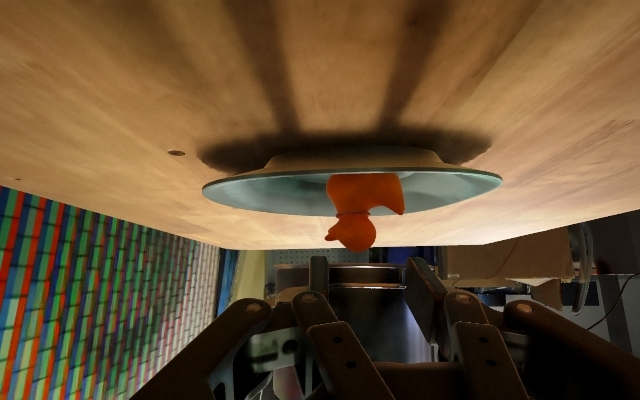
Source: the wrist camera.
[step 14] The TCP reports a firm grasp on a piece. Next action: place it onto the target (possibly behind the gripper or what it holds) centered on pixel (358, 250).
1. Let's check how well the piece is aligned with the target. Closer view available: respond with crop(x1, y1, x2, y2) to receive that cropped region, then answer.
crop(230, 150, 480, 400)
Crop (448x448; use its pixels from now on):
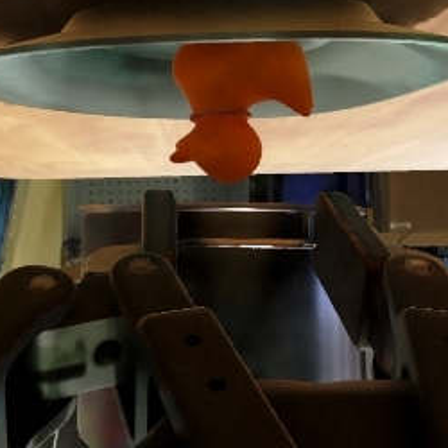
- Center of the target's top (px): (229, 179)
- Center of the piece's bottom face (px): (217, 208)
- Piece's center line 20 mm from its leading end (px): (218, 269)
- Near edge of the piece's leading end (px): (215, 200)
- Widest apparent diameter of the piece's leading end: 290 px
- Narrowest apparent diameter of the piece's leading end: 13 px
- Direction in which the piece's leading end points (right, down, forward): [0.00, -0.98, 0.22]
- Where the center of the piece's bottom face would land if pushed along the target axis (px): (216, 179)
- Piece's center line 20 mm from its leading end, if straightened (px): (220, 269)
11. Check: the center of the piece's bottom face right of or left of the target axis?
Left
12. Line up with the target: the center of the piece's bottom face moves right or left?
Right
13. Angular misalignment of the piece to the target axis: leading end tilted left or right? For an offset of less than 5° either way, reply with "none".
none
